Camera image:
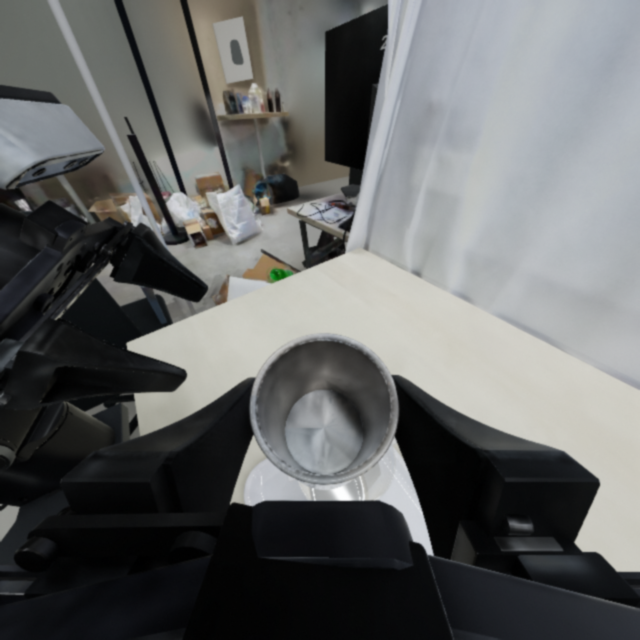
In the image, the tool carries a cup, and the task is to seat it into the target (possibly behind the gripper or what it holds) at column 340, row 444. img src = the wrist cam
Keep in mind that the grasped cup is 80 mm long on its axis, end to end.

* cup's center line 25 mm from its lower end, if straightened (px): (323, 417)
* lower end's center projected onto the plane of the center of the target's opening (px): (324, 437)

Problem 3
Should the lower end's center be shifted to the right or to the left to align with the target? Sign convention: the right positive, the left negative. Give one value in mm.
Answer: 12.9
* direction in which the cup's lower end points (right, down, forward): [0.02, 0.62, 0.79]
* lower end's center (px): (324, 432)

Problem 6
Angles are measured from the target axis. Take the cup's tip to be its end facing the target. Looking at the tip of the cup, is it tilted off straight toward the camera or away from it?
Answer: Away

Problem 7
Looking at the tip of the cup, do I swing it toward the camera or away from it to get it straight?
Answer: Toward

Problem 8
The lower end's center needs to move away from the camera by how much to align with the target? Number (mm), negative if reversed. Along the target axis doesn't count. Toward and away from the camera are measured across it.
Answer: -4.2

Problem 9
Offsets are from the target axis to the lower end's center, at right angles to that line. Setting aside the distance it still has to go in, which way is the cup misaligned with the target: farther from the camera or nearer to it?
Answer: Farther
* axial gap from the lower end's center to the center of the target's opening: 10.9 mm
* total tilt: 8°
